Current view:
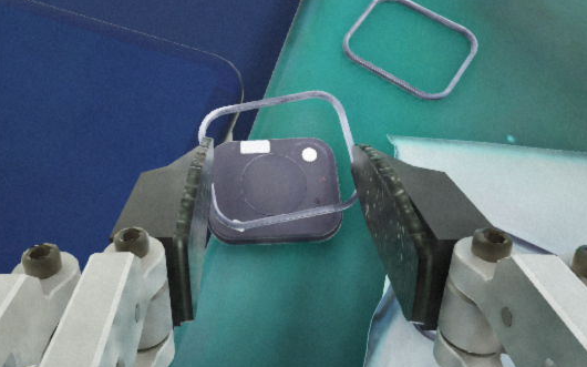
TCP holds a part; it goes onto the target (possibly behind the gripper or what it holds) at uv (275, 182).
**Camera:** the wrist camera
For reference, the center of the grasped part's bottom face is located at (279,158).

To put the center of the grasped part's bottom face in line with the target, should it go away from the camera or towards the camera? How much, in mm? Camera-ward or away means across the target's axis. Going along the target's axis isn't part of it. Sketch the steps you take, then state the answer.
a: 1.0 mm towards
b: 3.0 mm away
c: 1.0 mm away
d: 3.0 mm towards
Lower end at (279,158), target at (275,182)
Gap along the axis ≈ 12.1 mm
Pushed straight on, it lands at (277,173)
Its miss has a component of 9.1 px away from the camera
Scale that way ≈ 2.99 px/mm
Offset = 9.1 / 2.99 = 3.0 mm
=> d

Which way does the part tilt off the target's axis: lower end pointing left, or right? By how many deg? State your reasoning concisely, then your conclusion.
Lower end at (279,158)
10 mm back along its center line: (281,147)
If it were straight, that would be at (280,143)
The difference has a component of 0.8 px right
At about 3.74 px/mm, that's 0.8 / 3.74 = 0.2 mm
Its top leans asin(0.2 / 10) = 1° that way, so its lower end points left
=> left, 1 degree

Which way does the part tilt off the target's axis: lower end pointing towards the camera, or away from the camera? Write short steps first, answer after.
Lower end at (279,158)
10 mm back along its center line: (281,147)
If it were straight, that would be at (280,143)
The difference has a component of 3.8 px towards the camera
At about 3.36 px/mm, that's 3.8 / 3.36 = 1.1 mm
Its top leans asin(1.1 / 10) = 6° that way, so its lower end points away from the camera
=> away

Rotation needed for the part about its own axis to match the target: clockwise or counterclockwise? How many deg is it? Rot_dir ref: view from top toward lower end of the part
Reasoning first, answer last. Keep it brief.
Across its lower end, its midline runs from (204,172) to (352,144)
Matched to the target, that would run from (203,158) to (354,157)
So it's rolled about 11° counterclockwise
=> clockwise, 11 degrees

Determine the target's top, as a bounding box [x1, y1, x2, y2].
[213, 138, 339, 231]

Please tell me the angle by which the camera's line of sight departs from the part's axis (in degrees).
18 degrees

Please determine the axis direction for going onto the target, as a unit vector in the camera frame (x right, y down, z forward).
[0.04, 0.41, 0.91]

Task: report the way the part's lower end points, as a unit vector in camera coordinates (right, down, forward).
[0.03, 0.30, 0.95]

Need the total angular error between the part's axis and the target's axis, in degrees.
7 degrees
